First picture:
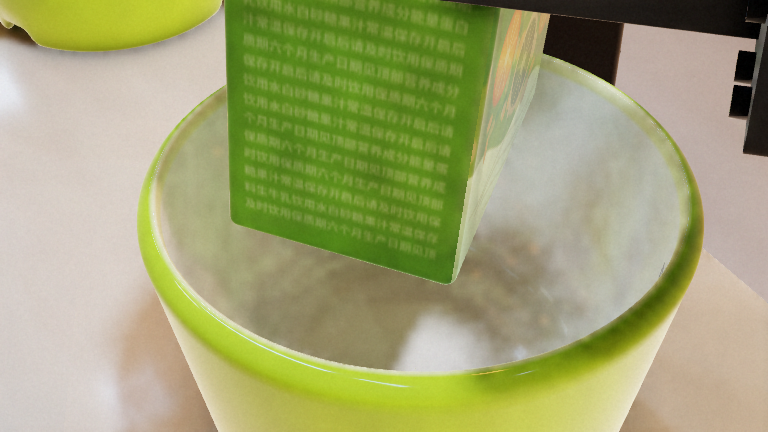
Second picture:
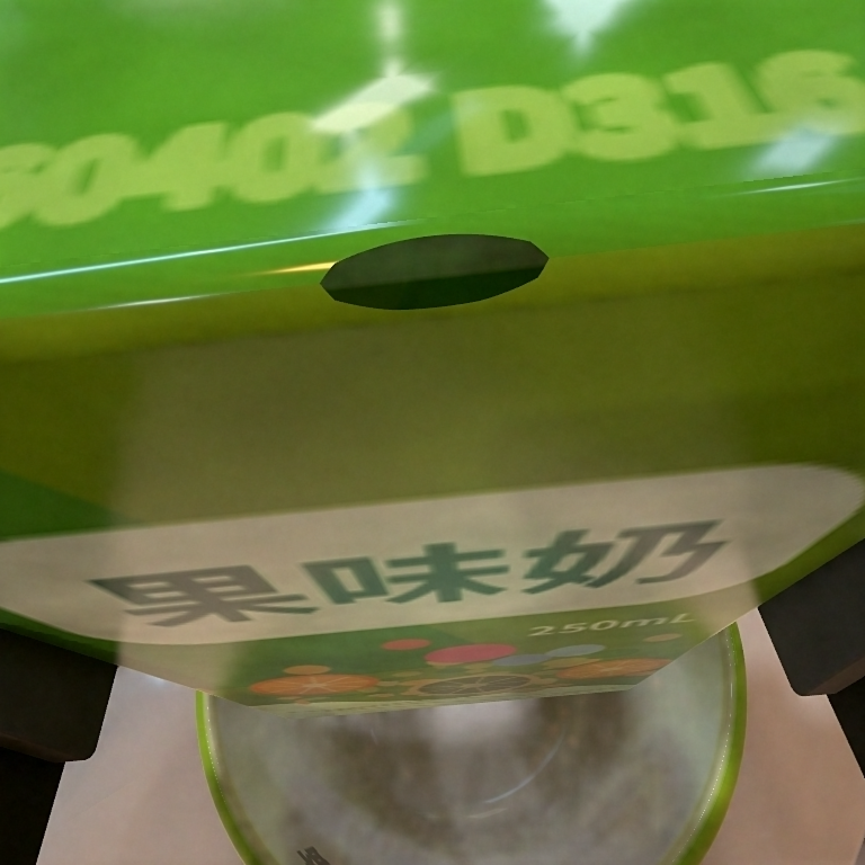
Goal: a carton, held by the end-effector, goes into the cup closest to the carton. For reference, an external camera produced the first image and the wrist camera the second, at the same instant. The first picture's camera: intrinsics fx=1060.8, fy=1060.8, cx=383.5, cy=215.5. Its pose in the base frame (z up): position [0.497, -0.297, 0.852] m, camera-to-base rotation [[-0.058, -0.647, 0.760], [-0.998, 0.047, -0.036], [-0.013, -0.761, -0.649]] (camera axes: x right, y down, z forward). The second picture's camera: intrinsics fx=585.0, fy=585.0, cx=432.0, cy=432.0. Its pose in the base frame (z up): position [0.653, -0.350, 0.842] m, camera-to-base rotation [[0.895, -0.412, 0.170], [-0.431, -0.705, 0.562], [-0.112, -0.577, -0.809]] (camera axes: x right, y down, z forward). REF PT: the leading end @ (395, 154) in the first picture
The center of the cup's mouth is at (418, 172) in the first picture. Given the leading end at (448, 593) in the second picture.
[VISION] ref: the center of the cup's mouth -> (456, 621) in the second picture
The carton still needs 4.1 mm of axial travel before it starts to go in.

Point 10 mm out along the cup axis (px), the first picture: (418, 131)
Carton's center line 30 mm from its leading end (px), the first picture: (409, 20)
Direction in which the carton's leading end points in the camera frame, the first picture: [-0.08, 0.76, 0.65]
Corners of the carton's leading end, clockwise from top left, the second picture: (295, 513), (587, 484), (634, 690), (284, 720)
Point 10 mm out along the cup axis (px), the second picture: (452, 604)
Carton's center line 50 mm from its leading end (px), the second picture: (427, 487)
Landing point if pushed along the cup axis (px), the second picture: (450, 600)
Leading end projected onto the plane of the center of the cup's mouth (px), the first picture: (395, 171)

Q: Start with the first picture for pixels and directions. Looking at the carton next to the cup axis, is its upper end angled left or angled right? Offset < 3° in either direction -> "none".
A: Right

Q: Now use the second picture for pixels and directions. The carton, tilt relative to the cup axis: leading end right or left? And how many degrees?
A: Left, 1°

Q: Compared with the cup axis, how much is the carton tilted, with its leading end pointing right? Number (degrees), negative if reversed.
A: -1

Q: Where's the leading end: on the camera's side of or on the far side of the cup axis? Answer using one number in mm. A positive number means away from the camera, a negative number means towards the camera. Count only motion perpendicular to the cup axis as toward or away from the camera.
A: 4.6

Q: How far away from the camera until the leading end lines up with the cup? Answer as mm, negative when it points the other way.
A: -4.6

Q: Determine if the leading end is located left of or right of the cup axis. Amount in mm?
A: Left, 0.2 mm
